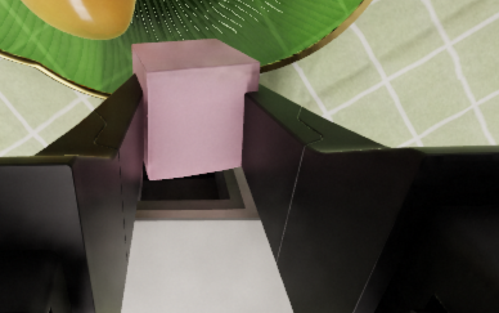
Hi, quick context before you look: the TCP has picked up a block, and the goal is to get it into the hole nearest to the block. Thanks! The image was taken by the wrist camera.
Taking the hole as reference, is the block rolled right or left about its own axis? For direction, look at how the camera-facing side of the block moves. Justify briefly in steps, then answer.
Across its leading end, its midline runs from (140, 149) to (230, 138)
Matched to the hole, that would run from (140, 143) to (233, 143)
So it's rolled about 13° right
=> right
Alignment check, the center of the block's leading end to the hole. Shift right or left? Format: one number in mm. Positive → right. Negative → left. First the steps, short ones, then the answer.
Leading end at (187, 143), hole at (179, 167)
Gap along the axis ≈ 18.3 mm
Pushed straight in, it lands at (187, 188)
Its miss has a component of 7.5 px right
Scale that way ≈ 2.58 px/mm
Offset = 7.5 / 2.58 = 2.9 mm
=> -2.9
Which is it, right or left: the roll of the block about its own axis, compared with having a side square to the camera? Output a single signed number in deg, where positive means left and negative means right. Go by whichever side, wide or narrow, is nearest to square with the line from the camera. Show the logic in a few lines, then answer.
Across its leading end, its midline runs from (140, 149) to (230, 138)
Square to the camera, that would run from (140, 142) to (234, 145)
So it's rolled about 16° right
=> -16
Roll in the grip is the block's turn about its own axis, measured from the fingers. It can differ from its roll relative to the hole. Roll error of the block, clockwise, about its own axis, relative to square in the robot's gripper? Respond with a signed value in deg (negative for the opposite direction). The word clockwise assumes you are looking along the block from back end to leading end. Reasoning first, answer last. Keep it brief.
Across its leading end, its midline runs from (140, 149) to (230, 138)
Square in the fingers, that would run from (140, 145) to (233, 142)
So it's rolled about 9° counterclockwise
=> -9
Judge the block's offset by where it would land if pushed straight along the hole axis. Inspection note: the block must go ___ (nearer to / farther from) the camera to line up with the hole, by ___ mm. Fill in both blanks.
Farther from, 11.7 mm
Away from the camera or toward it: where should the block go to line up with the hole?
Away from it
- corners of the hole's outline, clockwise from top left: (141, 144), (215, 143), (230, 200), (131, 200)
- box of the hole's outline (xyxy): [131, 143, 230, 200]
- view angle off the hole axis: 54 deg
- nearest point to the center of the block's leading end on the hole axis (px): (179, 127)
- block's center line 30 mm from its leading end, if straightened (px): (186, 62)
